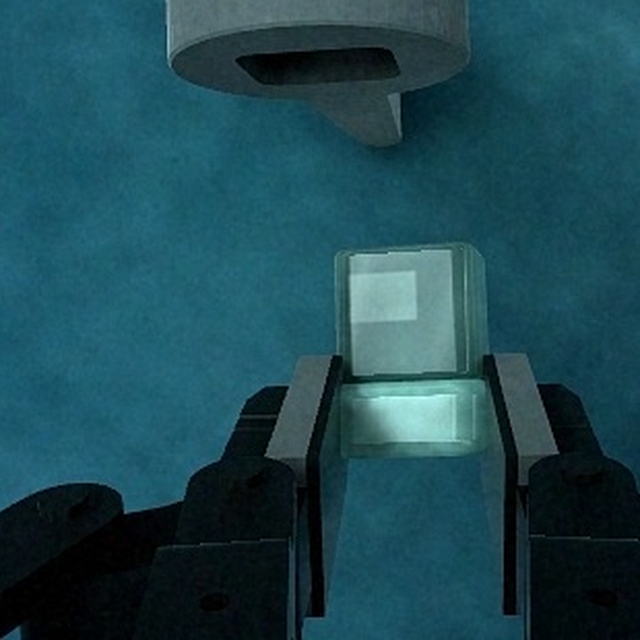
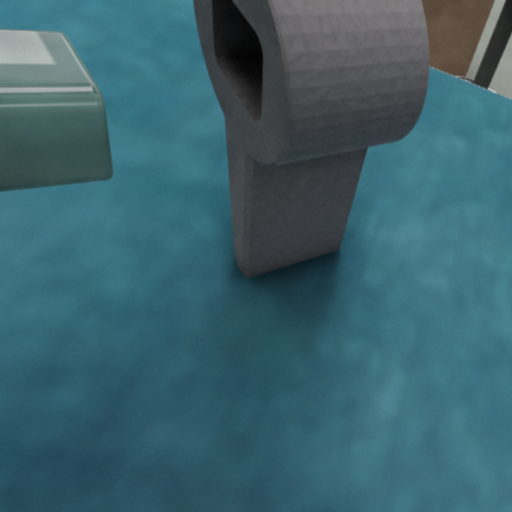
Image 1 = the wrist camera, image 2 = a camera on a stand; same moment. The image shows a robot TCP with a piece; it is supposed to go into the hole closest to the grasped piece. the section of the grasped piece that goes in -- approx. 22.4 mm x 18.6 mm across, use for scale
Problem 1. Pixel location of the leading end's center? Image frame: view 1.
[411, 253]
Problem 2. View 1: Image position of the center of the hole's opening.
[321, 67]
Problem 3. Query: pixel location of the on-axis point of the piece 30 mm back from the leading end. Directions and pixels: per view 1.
[417, 441]
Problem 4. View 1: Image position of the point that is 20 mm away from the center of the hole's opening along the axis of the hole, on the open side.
[325, 185]
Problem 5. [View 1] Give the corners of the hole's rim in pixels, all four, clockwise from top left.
[229, 56], [389, 45], [404, 78], [262, 86]
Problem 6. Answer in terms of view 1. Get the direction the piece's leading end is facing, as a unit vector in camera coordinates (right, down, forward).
[-0.04, -0.98, 0.19]
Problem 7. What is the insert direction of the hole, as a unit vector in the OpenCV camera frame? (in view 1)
[-0.04, -1.00, 0.09]
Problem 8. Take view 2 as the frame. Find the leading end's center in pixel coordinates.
[90, 107]
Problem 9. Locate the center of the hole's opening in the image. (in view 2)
[236, 53]
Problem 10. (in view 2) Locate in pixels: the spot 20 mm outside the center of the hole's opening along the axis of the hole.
[136, 59]
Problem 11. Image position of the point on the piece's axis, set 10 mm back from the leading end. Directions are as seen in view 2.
[19, 109]
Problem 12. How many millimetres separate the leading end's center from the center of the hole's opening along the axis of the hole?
32 mm
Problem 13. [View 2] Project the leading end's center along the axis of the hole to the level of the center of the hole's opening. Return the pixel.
[264, 88]
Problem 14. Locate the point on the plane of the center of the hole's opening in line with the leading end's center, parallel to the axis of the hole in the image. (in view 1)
[403, 60]
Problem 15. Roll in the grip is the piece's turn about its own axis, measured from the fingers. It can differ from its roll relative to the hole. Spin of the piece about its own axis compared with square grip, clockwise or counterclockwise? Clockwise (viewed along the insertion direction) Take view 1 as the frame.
Counterclockwise
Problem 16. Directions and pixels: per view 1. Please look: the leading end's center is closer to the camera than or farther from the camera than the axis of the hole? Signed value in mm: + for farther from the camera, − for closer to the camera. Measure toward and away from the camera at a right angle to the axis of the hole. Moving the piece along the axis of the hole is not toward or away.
-3
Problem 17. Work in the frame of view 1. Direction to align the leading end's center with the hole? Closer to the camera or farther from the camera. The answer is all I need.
Farther
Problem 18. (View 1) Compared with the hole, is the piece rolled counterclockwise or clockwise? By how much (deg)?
Counterclockwise, 5.2 deg
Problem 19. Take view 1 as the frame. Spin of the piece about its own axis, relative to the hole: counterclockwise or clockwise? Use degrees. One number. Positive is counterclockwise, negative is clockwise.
+5.2
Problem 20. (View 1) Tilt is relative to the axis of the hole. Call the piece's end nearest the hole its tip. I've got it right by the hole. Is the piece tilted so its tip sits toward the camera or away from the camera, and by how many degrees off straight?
Tip away from the camera, 5.6°
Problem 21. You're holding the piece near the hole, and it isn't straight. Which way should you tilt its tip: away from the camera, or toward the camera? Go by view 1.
toward
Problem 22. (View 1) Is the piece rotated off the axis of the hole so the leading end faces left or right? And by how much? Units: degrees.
Right, 0.8 deg
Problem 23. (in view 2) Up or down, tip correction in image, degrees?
Up 4.6°
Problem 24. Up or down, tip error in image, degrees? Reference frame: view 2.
Down 4.6°
